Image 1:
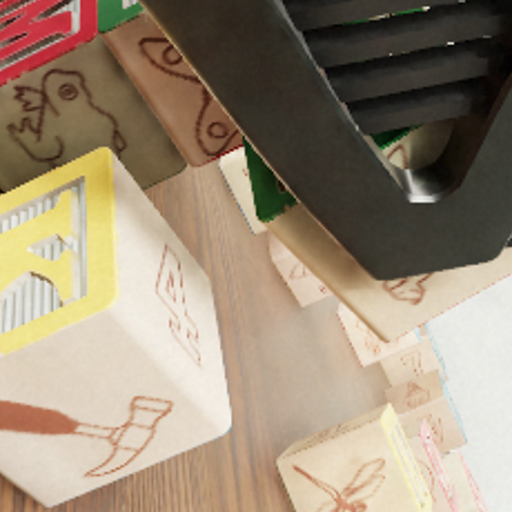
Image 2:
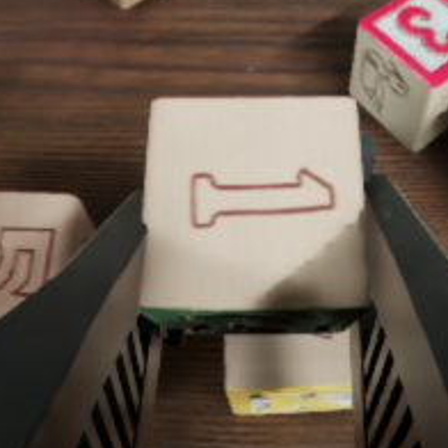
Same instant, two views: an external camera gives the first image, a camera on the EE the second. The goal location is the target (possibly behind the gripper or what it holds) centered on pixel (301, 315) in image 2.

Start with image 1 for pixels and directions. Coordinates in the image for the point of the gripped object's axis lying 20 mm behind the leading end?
(427, 143)
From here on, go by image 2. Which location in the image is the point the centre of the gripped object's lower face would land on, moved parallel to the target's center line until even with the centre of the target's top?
(257, 287)
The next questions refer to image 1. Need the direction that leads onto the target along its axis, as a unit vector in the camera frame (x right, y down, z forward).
[-0.90, 0.40, 0.16]
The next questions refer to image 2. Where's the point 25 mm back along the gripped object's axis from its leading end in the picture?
(253, 208)
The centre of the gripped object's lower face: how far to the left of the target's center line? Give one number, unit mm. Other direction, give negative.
+8.7
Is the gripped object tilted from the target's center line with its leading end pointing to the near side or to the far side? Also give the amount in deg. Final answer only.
far side, 10.6 degrees
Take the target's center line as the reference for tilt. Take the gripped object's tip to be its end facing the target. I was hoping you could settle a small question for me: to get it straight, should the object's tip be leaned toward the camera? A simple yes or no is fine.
Yes
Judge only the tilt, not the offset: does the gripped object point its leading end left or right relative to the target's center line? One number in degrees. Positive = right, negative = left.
-1.3
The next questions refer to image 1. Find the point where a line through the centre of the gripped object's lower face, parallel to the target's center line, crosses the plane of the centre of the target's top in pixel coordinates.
(188, 271)
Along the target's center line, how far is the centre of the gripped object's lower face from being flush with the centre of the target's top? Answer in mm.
18.7 mm
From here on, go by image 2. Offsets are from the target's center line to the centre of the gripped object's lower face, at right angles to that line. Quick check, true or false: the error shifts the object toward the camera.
False
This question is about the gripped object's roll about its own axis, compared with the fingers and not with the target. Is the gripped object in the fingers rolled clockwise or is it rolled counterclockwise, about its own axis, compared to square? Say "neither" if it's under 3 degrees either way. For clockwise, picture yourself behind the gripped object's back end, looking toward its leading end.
neither
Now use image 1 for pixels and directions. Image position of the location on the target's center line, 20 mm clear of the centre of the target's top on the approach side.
(307, 224)
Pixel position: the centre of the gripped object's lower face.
(306, 219)
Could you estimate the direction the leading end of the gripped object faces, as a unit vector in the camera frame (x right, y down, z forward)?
[-0.81, 0.51, 0.28]
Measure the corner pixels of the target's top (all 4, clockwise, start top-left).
(109, 141), (210, 275), (235, 432), (118, 300)
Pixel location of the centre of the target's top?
(171, 285)
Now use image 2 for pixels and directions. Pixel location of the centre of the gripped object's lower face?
(255, 250)
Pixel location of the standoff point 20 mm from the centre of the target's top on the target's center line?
(306, 279)
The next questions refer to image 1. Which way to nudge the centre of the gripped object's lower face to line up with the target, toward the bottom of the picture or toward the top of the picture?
down
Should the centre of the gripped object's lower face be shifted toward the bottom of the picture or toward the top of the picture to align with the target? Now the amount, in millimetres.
down, 0.8 mm
